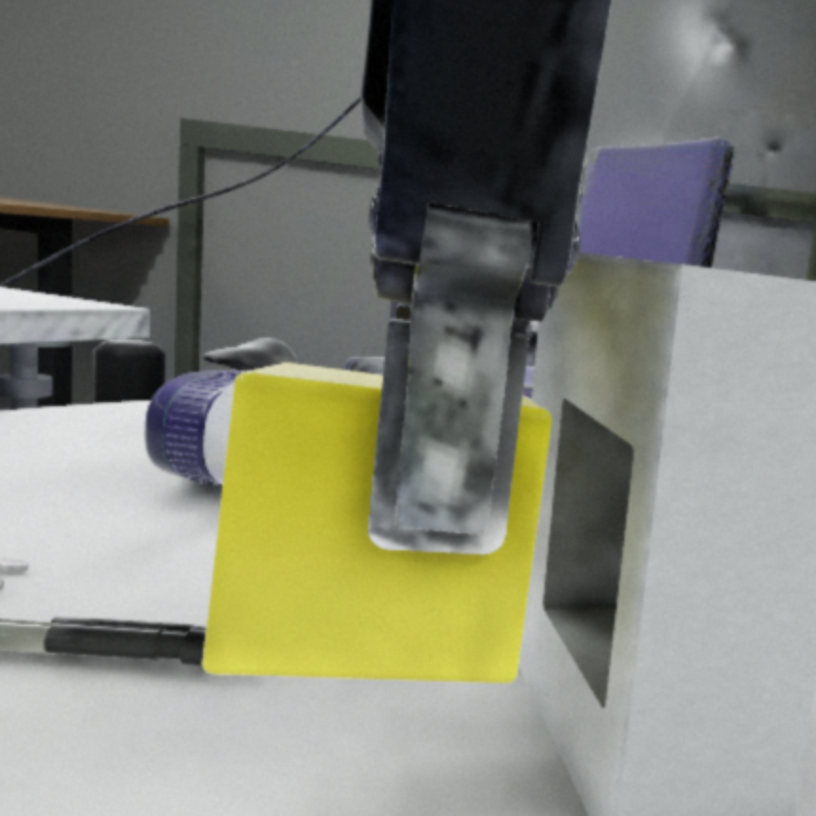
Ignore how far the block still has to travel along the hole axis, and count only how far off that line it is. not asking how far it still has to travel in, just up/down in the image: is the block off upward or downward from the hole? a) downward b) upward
b
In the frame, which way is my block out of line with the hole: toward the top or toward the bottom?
top
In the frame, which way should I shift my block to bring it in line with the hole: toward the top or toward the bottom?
bottom
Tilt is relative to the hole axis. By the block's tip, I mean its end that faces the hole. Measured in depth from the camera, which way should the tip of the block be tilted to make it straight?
Away from the camera
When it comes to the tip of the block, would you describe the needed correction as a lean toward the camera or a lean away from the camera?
Away
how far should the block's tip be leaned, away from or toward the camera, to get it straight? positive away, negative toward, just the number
+5°
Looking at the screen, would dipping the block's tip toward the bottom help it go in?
No
